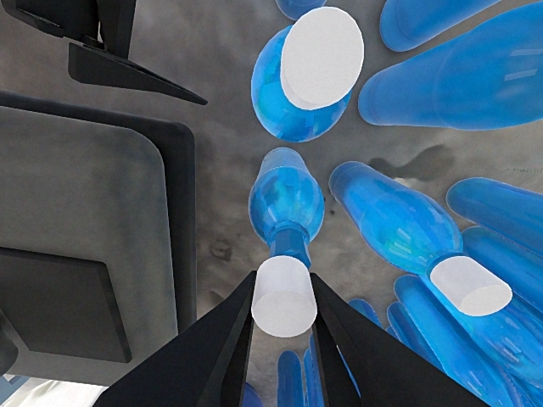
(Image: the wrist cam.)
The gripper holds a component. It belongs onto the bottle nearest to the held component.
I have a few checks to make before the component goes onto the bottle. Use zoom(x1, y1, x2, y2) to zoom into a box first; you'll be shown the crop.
zoom(220, 230, 330, 340)
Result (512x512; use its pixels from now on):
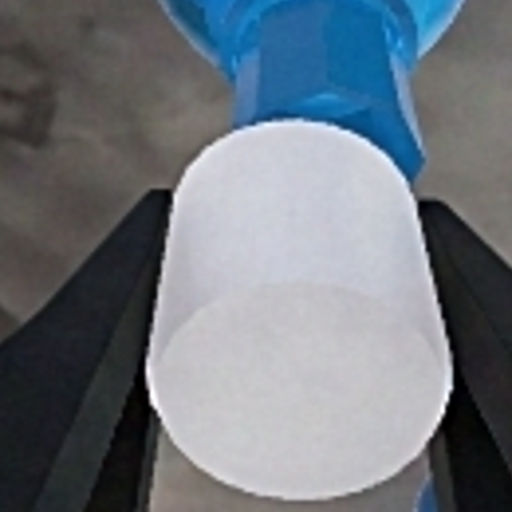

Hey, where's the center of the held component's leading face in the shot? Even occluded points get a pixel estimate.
(293, 225)

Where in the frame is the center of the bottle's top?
(327, 161)

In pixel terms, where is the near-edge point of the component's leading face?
(286, 119)

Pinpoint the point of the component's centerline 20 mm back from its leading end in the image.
(297, 361)

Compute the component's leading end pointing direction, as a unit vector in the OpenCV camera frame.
[0.04, -0.32, 0.95]

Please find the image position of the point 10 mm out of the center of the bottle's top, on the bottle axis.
(332, 221)

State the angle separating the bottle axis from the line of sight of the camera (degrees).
43°

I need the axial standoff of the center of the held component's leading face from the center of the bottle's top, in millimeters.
7.7 mm

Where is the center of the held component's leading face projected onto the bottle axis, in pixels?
(331, 206)

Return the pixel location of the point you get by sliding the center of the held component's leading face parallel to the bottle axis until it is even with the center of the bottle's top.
(291, 179)

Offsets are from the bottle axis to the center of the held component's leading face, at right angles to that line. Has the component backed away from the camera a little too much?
Yes

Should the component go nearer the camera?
Yes

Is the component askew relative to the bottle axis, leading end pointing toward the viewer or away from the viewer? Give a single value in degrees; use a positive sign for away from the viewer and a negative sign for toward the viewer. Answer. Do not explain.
6

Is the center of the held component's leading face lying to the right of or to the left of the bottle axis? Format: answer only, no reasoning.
Left

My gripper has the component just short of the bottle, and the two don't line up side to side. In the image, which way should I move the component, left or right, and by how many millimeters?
Right, 4.9 mm
